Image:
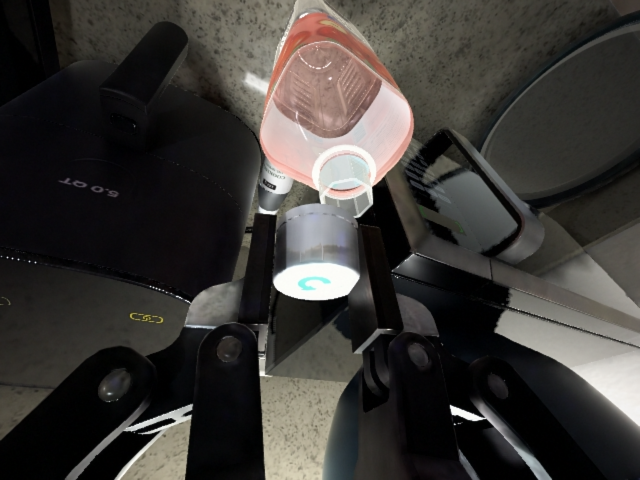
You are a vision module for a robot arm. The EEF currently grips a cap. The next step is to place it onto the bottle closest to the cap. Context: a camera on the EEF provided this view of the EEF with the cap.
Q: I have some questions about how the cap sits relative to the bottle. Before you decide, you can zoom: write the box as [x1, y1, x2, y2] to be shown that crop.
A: [240, 120, 450, 330]
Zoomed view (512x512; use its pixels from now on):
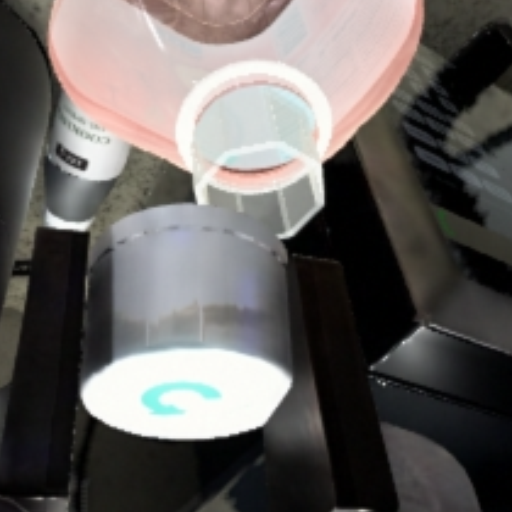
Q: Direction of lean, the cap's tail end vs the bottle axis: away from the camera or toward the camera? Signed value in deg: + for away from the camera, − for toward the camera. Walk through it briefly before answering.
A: Leading end at (189, 267)
20 mm back along its center line: (190, 382)
If it were straight, that would be at (195, 372)
The difference has a component of 10.6 px away from the camera
At about 4.16 px/mm, that's 10.6 / 4.16 = 2.5 mm
Its tail end leans asin(2.5 / 20) = 7° that way, so its leading end points toward the camera
Final answer: 7
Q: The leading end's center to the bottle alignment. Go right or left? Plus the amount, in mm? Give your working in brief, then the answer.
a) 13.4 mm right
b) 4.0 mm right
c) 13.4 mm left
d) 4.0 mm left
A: Leading end at (189, 267), bottle at (259, 196)
Gap along the axis ≈ 22.2 mm
Pushed straight on, it lands at (184, 179)
Its miss has a component of 73.1 px left
Scale that way ≈ 5.45 px/mm
Offset = 73.1 / 5.45 = 13.4 mm
Final answer: a
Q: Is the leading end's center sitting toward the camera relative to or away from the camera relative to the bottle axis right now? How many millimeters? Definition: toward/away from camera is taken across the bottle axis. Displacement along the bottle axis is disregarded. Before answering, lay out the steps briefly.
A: Leading end at (189, 267), bottle at (259, 196)
Gap along the axis ≈ 22.2 mm
Pushed straight on, it lands at (184, 179)
Its miss has a component of 26.8 px toward the camera
Scale that way ≈ 4.28 px/mm
Offset = 26.8 / 4.28 = 6.3 mm
Final answer: 6.3 mm toward
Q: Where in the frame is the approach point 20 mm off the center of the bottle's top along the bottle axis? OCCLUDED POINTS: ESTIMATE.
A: (273, 273)
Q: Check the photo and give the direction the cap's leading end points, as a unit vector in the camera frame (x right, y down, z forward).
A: [-0.01, -0.83, 0.56]
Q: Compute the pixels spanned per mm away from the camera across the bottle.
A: 4.1
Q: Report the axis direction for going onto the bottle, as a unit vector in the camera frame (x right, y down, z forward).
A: [-0.05, -0.74, 0.67]
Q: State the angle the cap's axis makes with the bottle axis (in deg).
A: 8
